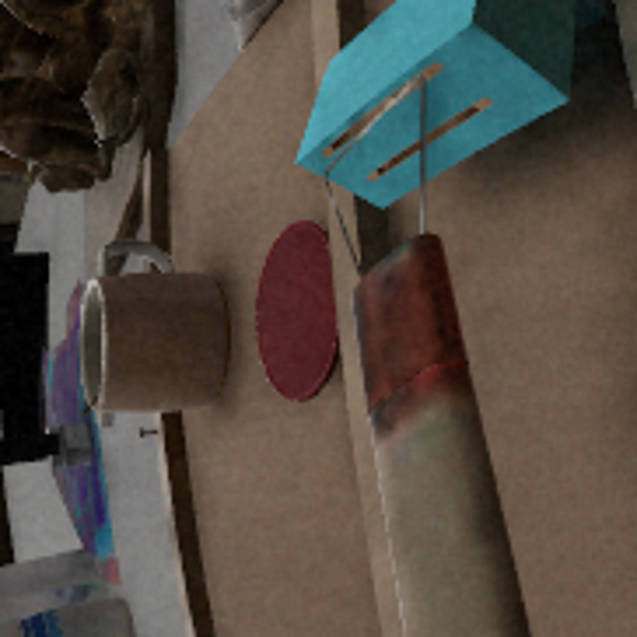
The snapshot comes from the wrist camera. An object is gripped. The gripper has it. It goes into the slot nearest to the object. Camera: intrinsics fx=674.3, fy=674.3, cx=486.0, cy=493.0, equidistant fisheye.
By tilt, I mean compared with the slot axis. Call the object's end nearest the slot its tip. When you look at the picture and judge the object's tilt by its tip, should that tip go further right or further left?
The tip should go further right.
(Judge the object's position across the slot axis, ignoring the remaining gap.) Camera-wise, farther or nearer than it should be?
Nearer
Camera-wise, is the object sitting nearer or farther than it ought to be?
nearer
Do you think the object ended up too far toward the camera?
Yes
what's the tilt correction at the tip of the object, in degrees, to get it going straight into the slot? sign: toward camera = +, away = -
+11°
